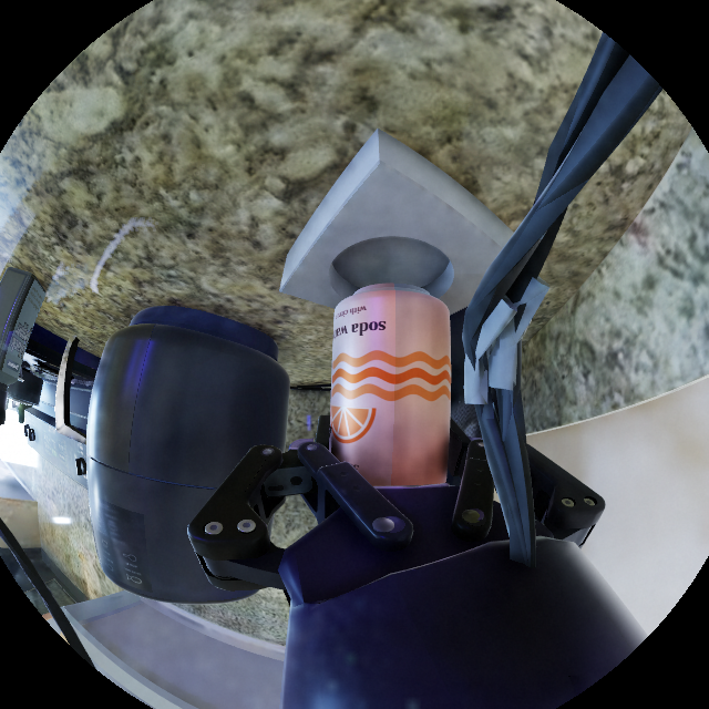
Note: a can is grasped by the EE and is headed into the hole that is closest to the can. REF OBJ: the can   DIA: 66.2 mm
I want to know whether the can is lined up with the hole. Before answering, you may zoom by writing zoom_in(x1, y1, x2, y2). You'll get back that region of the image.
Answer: zoom_in(200, 150, 580, 530)
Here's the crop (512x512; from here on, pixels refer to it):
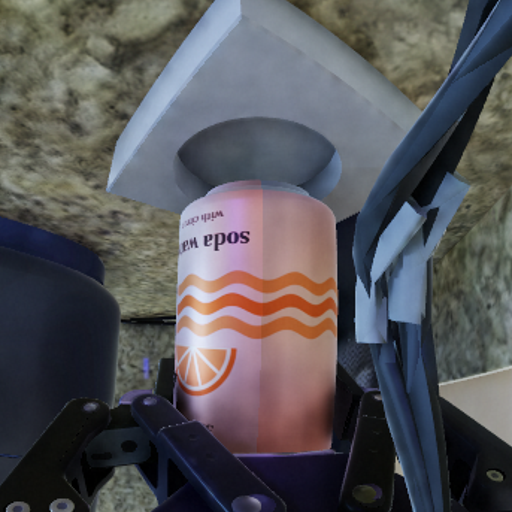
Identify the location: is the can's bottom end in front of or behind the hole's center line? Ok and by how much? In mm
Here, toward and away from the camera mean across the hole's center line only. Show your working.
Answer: Leading end at (257, 199), hole at (257, 175)
Gap along the axis ≈ 5.4 mm
Pushed straight in, it lands at (257, 189)
Its miss has a component of 13.2 px away from the viewer
Scale that way ≈ 1.31 px/mm
Offset = 13.2 / 1.31 = 10.1 mm
So: 10.1 mm behind
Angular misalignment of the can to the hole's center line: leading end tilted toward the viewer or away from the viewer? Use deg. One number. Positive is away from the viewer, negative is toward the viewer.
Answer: -13
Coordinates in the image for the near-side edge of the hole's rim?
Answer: (255, 116)
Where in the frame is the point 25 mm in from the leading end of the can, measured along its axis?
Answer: (257, 255)
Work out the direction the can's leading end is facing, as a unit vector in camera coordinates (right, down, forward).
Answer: [0.03, -0.99, 0.13]
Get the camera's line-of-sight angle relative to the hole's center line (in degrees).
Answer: 54
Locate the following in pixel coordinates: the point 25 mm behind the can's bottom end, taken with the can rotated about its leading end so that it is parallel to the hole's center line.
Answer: (258, 251)
